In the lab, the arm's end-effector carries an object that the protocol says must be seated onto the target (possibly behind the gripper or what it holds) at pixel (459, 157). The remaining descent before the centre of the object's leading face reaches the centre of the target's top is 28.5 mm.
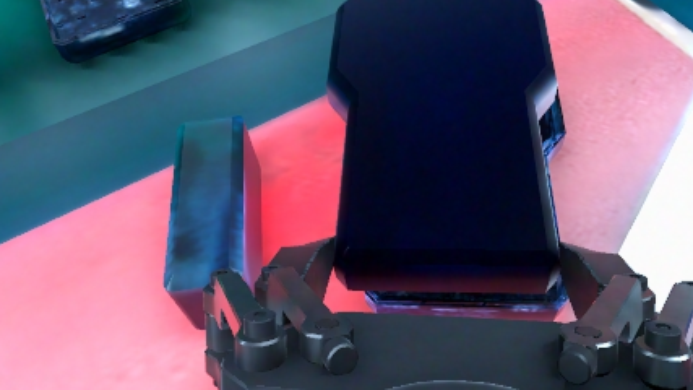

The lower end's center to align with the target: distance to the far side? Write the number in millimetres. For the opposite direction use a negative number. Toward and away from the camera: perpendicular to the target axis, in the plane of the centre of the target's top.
8.1

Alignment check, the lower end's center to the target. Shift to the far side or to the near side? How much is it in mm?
Far side, 8.1 mm

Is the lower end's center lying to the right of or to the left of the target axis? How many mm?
Left, 9.3 mm

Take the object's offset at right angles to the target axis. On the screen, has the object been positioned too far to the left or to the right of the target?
It has been positioned too far to the left.

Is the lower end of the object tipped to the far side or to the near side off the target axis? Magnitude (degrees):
Far side, 0.3°
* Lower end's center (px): (440, 134)
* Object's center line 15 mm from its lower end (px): (440, 112)
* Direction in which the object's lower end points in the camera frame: [0.07, 0.65, 0.76]
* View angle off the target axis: 35.1°
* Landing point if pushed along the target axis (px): (439, 170)
